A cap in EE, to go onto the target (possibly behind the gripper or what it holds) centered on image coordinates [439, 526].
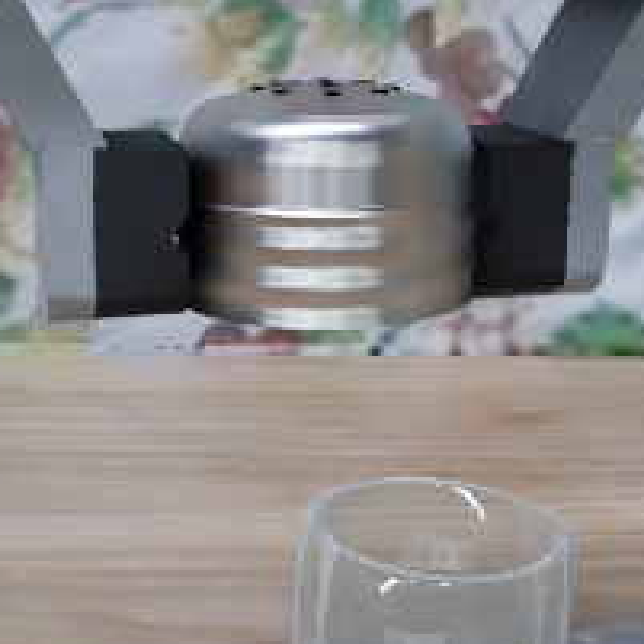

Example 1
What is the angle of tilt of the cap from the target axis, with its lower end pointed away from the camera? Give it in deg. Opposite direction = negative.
1
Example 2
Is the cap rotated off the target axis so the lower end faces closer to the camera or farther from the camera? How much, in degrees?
1 degree farther
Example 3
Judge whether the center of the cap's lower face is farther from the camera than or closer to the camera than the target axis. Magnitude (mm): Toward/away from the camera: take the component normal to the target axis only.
8 mm farther
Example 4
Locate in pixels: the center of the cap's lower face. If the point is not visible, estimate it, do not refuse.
(324, 289)
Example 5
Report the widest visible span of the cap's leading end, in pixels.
302
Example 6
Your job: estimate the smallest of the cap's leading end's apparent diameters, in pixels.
71
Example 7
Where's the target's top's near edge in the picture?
(442, 585)
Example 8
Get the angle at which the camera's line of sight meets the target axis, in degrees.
68
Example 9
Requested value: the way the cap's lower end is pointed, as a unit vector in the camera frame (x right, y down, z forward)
[-0.03, 0.96, 0.26]
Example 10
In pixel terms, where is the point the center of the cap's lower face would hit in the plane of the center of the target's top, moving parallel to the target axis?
(310, 489)
